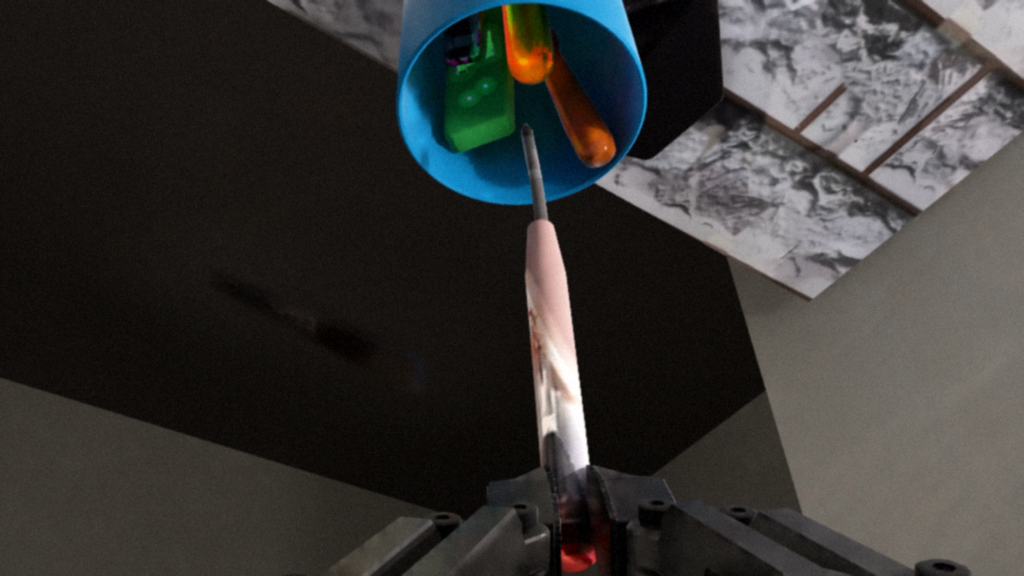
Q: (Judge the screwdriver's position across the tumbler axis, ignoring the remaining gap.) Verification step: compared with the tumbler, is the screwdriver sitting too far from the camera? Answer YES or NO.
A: YES
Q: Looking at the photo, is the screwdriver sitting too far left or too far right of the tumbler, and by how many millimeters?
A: Too far right, 1 mm
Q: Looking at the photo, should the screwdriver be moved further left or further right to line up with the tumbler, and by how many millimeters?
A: Further left, 1 mm
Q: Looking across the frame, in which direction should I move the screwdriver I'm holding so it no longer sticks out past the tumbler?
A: To the left.
